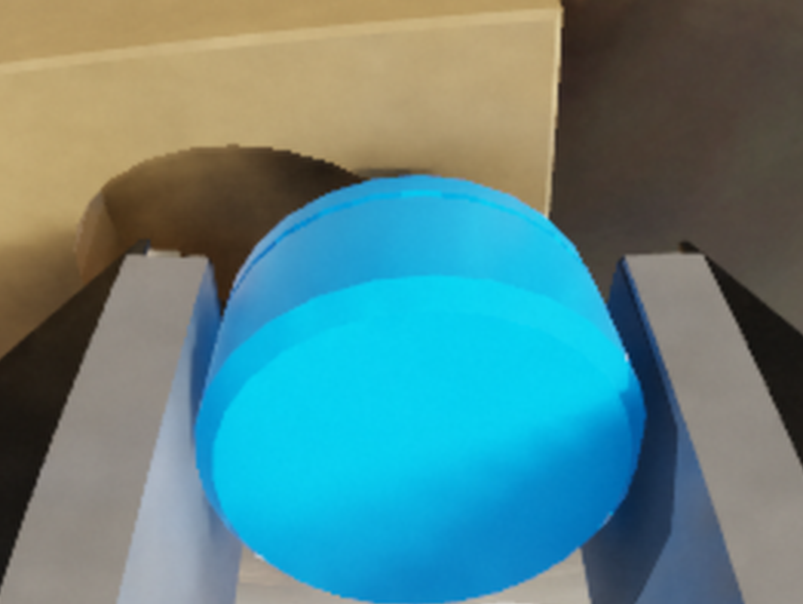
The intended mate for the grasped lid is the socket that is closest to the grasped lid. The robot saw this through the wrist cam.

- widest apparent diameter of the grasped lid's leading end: 371 px
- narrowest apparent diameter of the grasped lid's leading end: 303 px
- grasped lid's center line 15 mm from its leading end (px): (424, 479)
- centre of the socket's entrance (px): (253, 282)
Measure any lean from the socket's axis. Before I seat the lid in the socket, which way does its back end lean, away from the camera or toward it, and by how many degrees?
Toward the camera, by 21 degrees.
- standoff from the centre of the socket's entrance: 7 mm
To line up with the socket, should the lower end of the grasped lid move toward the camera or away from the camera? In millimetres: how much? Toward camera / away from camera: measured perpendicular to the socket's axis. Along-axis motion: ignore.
away, 2 mm
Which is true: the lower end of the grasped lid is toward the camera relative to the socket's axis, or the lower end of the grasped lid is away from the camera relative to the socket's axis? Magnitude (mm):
toward, 2 mm
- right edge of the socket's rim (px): (435, 287)
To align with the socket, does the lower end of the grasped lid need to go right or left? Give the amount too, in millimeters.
left, 13 mm
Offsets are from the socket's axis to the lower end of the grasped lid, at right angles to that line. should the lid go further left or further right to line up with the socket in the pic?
further left
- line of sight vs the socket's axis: 52 degrees
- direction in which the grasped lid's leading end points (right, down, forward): [-0.04, -0.33, 0.94]
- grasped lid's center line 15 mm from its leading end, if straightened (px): (424, 522)
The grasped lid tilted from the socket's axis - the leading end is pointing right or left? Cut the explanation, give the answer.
right
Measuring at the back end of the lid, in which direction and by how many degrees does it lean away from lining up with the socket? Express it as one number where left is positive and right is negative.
+2°
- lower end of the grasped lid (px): (413, 346)
